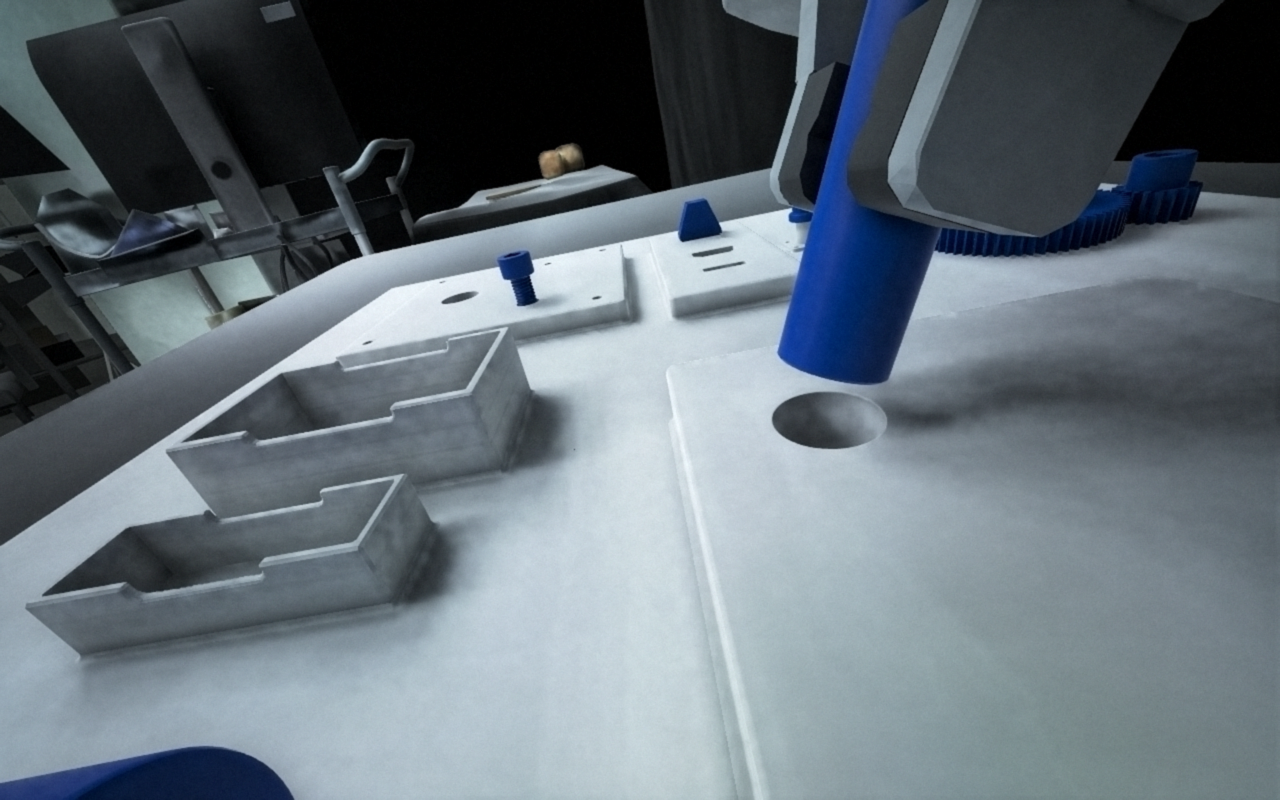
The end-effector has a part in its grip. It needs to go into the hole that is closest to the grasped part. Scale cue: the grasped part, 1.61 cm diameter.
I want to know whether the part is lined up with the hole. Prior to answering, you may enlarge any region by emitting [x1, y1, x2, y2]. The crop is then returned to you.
[640, 120, 990, 470]
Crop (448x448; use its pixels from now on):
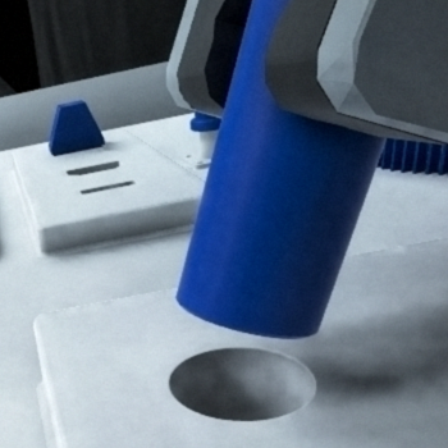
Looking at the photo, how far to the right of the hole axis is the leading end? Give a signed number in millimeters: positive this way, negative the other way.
0
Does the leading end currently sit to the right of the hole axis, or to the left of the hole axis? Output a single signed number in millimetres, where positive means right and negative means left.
0
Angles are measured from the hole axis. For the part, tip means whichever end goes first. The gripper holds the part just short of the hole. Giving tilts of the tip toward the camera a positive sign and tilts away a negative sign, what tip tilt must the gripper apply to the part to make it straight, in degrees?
-13°
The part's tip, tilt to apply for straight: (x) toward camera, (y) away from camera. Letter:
y
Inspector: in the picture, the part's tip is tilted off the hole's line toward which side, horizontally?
Left
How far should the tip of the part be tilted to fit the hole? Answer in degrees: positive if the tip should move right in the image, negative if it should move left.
+15°
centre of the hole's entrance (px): (239, 380)
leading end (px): (243, 315)
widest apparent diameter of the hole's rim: 145 px
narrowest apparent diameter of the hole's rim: 72 px
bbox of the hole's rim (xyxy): [169, 347, 314, 420]
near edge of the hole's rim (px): (239, 420)
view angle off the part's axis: 77°
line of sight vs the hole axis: 58°
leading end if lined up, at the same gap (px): (239, 315)
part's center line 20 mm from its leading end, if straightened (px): (244, 141)
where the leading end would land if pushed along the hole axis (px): (243, 380)
